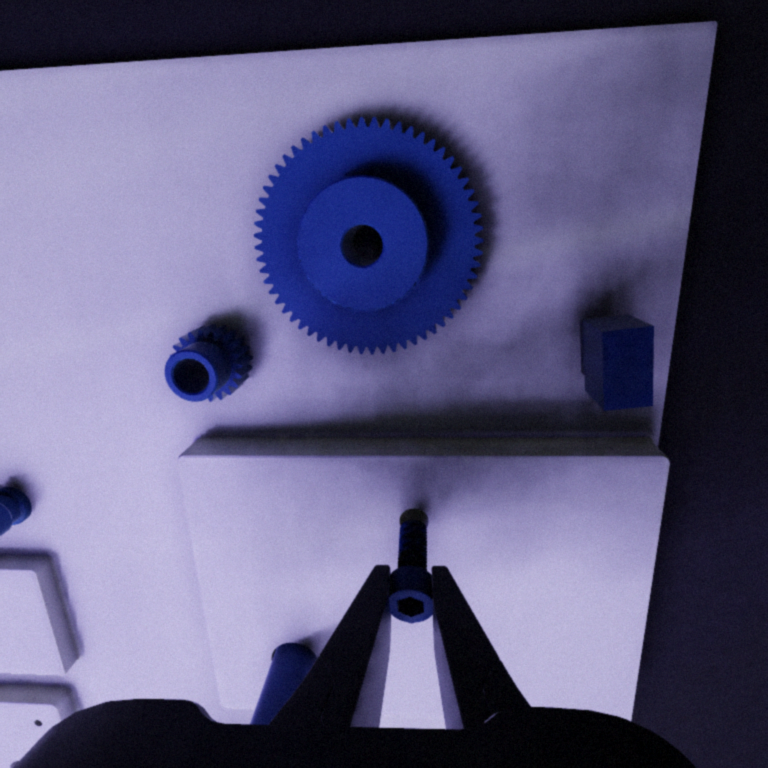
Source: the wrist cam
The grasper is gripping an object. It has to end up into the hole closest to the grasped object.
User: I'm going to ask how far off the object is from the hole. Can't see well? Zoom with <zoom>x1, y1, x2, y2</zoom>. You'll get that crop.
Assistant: <zoom>310, 460, 470, 620</zoom>
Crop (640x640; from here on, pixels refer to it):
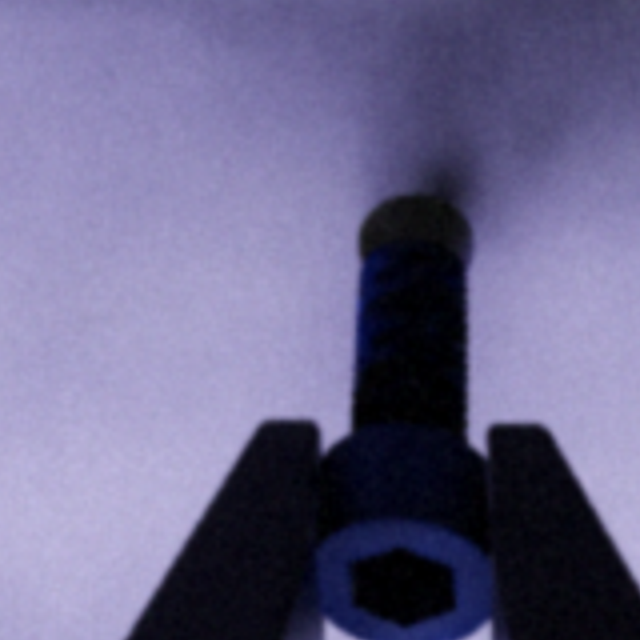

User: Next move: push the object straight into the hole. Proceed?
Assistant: Not yet. Swing the object's back end 9° closer to the camera, pivoting on its leading end. Then slide it straight in.

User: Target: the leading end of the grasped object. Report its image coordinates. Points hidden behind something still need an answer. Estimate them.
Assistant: x=412, y=273

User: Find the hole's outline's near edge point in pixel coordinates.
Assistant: x=418, y=195

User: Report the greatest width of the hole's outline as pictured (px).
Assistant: 115

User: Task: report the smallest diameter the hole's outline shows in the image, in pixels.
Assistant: 98

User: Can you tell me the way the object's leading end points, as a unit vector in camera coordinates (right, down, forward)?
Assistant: [0.08, -0.46, 0.89]

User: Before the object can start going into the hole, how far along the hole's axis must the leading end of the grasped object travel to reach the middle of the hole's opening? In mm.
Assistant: 3.9 mm

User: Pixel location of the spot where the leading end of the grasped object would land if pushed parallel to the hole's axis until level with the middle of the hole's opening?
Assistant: x=414, y=245
